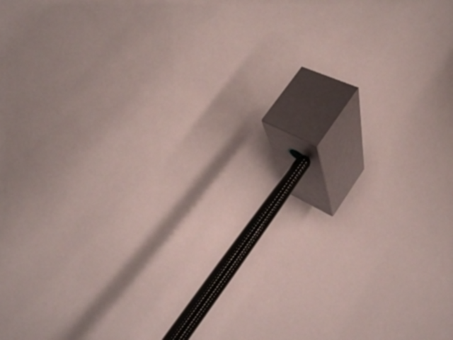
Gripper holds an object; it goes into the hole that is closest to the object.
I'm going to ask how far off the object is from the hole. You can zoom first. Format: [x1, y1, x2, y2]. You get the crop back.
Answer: [240, 120, 340, 220]
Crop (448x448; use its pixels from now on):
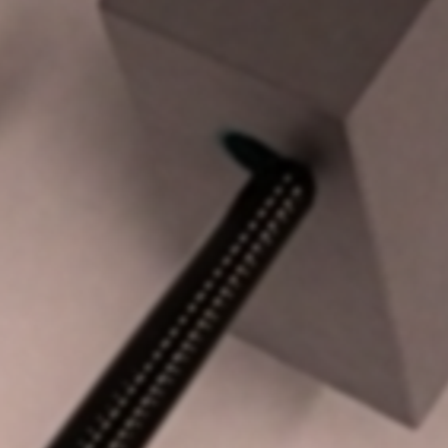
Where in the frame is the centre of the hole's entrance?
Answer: (259, 160)
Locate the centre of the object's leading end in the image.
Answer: (300, 166)
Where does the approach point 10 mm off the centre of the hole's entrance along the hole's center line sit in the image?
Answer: (192, 253)
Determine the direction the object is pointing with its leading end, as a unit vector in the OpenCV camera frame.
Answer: [0.58, -0.74, 0.33]
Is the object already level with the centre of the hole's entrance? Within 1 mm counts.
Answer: Yes
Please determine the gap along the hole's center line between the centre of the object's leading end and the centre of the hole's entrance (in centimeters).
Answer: 0.01
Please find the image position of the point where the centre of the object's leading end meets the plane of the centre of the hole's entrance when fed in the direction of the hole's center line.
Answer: (301, 165)
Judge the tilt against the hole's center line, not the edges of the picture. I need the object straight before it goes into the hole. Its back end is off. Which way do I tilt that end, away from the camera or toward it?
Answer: Away from the camera.
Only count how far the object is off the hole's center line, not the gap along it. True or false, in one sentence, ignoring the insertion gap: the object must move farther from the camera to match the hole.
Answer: True, it must move farther from the camera.
